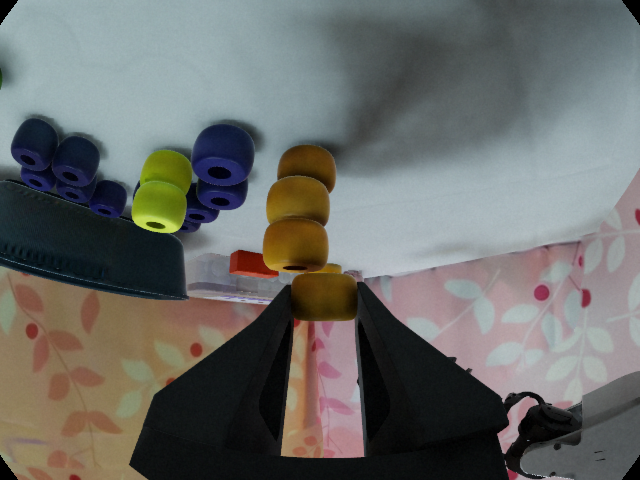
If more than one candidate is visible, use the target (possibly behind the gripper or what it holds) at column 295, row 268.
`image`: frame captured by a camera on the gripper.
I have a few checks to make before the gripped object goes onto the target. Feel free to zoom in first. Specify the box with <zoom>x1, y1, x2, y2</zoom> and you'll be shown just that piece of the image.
<zoom>230, 210, 430, 410</zoom>
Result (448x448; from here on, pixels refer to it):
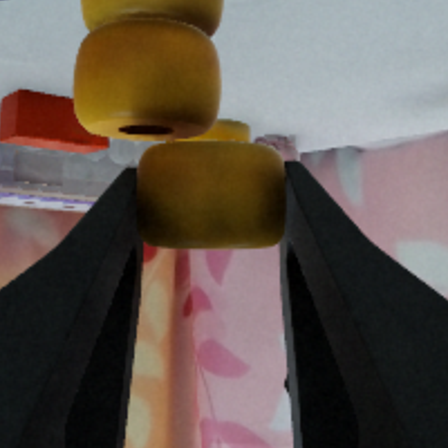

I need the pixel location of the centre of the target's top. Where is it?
[146, 131]

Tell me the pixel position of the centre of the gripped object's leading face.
[212, 147]

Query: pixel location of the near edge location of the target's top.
[142, 116]

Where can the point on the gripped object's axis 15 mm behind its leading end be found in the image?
[211, 227]

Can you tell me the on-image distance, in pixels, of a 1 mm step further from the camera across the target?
1.0

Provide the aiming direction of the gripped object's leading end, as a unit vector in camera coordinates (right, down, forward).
[0.01, -0.97, 0.25]

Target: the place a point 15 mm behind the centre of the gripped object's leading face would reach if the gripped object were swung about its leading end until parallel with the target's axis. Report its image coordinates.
[212, 227]

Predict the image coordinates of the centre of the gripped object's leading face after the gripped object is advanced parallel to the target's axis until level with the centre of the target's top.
[212, 130]

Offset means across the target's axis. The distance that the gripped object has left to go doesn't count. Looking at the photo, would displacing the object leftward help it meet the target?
Yes

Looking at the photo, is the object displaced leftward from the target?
No

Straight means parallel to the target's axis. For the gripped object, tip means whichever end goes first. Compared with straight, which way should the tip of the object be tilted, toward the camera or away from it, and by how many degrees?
Away from the camera, 3°

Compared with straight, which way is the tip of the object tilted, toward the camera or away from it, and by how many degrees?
Toward the camera, 3°

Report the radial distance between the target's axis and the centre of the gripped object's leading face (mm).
12.4 mm
